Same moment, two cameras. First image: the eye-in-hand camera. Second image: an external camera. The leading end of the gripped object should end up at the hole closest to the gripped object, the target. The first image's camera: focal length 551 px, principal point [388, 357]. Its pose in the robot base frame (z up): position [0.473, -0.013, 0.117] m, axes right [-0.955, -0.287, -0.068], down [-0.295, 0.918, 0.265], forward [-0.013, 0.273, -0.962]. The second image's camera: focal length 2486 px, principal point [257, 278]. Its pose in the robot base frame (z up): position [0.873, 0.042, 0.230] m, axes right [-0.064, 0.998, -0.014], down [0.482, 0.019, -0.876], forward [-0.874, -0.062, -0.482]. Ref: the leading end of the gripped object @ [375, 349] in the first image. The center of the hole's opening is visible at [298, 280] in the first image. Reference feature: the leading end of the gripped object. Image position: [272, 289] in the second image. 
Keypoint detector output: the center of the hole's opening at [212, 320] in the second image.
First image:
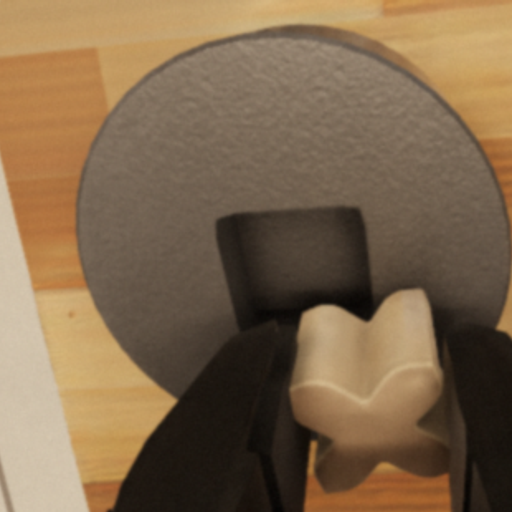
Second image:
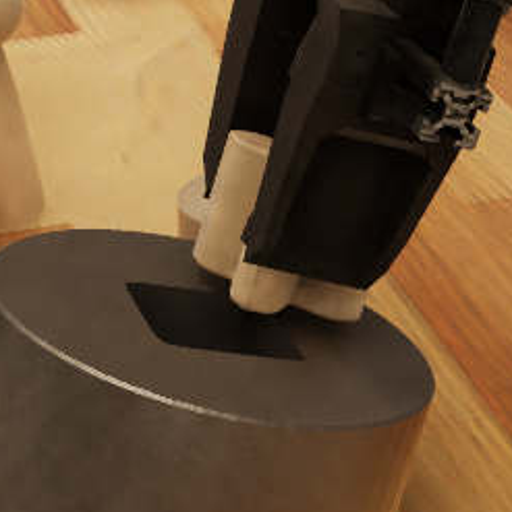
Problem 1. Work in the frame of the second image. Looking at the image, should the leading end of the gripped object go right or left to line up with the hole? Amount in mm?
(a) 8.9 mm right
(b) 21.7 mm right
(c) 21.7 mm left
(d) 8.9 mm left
d
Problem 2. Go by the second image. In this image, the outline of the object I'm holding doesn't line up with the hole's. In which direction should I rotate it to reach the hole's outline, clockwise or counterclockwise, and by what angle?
Clockwise, 7.6°.
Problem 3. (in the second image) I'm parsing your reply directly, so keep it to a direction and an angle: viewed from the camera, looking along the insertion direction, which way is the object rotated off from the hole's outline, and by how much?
counterclockwise 7.6°
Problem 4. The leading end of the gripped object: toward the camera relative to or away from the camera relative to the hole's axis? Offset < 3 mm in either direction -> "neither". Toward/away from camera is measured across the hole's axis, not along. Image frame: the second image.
away
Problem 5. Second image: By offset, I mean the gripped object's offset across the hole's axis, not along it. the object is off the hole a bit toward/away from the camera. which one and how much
away, 18.4 mm
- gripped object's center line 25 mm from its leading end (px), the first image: [374, 431]
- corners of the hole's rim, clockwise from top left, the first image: [210, 214], [364, 203], [376, 337], [242, 346]
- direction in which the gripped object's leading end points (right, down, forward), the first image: [-0.01, -0.56, 0.83]
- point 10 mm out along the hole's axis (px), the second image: [227, 269]
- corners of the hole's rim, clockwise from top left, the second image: [120, 279], [261, 298], [308, 362], [160, 344]
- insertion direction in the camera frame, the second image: [-0.26, 0.91, 0.33]
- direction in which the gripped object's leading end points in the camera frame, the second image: [-0.28, 0.90, 0.32]
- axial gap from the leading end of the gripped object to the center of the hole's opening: 2.1 mm
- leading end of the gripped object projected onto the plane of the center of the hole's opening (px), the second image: [269, 300]
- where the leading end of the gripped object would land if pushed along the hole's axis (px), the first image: [375, 343]
